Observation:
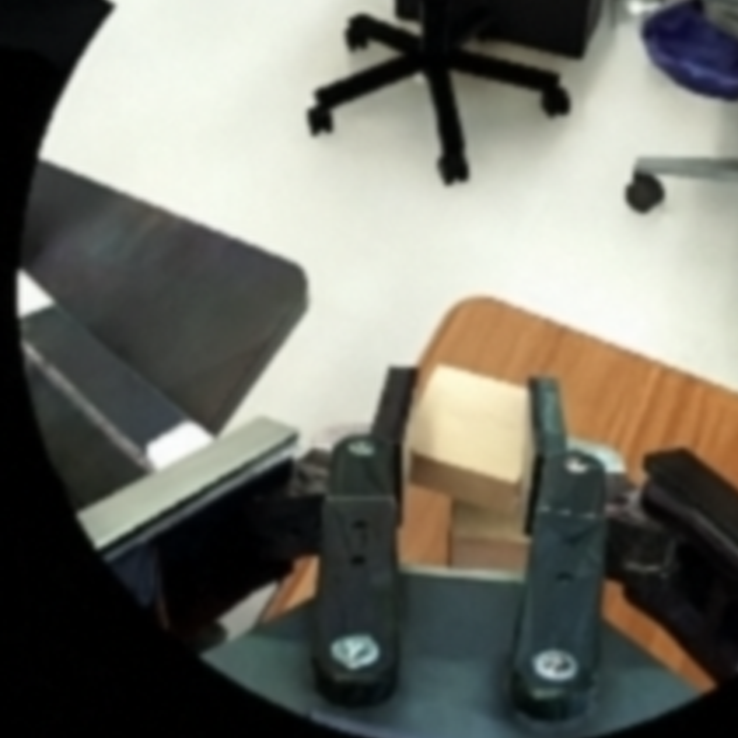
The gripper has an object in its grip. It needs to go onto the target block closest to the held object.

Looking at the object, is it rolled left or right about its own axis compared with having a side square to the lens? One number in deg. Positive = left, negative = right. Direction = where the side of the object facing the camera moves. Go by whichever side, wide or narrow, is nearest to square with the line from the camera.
+13

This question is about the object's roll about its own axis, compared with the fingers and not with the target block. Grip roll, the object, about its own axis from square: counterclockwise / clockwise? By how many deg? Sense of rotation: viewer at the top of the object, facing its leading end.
15 deg clockwise

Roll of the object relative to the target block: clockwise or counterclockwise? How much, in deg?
14 deg clockwise

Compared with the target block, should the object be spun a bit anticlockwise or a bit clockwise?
anticlockwise

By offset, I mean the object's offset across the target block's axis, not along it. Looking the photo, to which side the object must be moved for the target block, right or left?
Right

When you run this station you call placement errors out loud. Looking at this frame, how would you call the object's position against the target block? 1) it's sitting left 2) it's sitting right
1

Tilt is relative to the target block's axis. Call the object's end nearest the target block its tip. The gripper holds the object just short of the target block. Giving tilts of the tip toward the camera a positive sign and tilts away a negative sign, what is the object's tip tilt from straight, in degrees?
+10°

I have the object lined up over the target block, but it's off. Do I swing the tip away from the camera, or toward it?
Away from the camera.

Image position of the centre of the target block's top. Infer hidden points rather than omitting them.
[509, 486]

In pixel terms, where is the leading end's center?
[472, 454]

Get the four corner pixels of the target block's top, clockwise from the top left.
[457, 431], [564, 439], [563, 543], [448, 535]

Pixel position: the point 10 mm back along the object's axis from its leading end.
[474, 430]

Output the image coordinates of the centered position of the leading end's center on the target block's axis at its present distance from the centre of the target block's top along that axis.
[512, 471]

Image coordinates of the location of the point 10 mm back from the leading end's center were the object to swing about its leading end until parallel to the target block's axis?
[474, 436]
